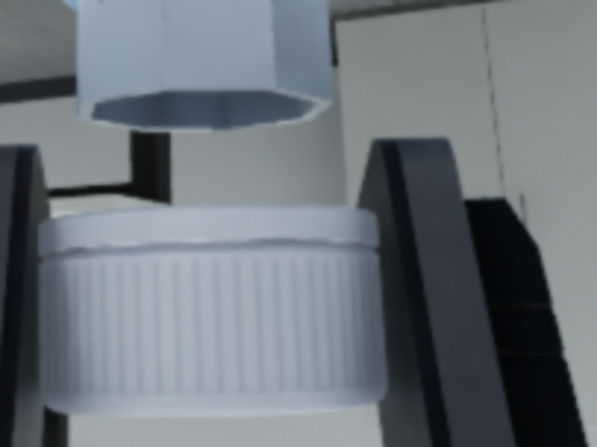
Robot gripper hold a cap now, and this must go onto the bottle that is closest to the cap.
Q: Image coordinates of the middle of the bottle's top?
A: (202, 111)
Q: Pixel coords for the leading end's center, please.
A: (206, 220)
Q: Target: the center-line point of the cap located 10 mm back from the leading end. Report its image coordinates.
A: (210, 327)
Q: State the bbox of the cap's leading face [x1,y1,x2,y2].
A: [38, 202, 376, 234]
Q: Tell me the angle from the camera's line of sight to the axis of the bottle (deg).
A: 80.0°
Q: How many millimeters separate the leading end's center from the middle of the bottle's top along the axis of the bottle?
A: 11 mm
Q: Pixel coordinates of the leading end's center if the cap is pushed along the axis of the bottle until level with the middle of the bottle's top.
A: (202, 104)
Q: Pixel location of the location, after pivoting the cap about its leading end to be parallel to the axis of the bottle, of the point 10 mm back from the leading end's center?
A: (210, 327)
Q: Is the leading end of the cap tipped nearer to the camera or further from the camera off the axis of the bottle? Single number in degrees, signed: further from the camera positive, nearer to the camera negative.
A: -0.1
